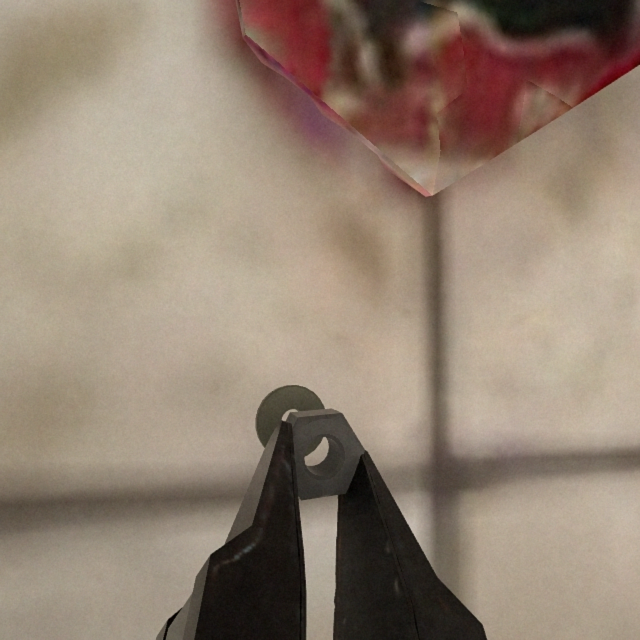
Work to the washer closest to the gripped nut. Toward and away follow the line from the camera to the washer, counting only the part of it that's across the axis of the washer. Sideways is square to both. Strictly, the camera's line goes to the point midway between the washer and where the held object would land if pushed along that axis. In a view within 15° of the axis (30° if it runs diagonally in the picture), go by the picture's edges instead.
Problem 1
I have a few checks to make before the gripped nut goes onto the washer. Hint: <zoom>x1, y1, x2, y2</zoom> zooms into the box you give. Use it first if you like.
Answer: <zoom>170, 310, 400, 540</zoom>
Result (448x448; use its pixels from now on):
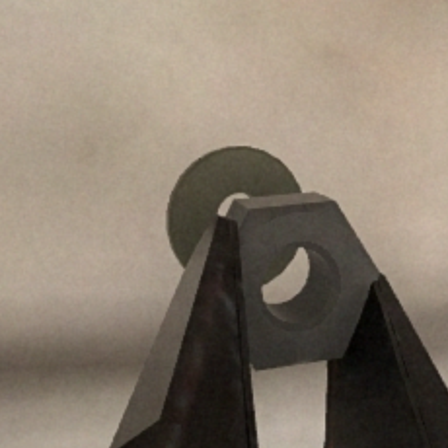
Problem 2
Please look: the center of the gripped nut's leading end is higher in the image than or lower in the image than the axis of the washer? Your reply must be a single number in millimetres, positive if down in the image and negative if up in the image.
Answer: 3.9
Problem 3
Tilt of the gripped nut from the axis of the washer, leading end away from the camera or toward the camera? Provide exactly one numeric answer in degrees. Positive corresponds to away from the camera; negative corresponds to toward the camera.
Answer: 1.5
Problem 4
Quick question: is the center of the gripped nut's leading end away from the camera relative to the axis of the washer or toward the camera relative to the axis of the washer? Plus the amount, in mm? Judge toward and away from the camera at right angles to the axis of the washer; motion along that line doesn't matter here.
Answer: away, 2.6 mm
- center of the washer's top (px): (240, 218)
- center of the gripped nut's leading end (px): (275, 267)
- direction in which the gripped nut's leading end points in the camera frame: [-0.30, 0.05, 0.95]
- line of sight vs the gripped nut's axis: 20.6°
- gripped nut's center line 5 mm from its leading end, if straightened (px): (292, 274)
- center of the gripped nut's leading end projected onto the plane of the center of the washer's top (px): (251, 259)
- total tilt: 6.2°
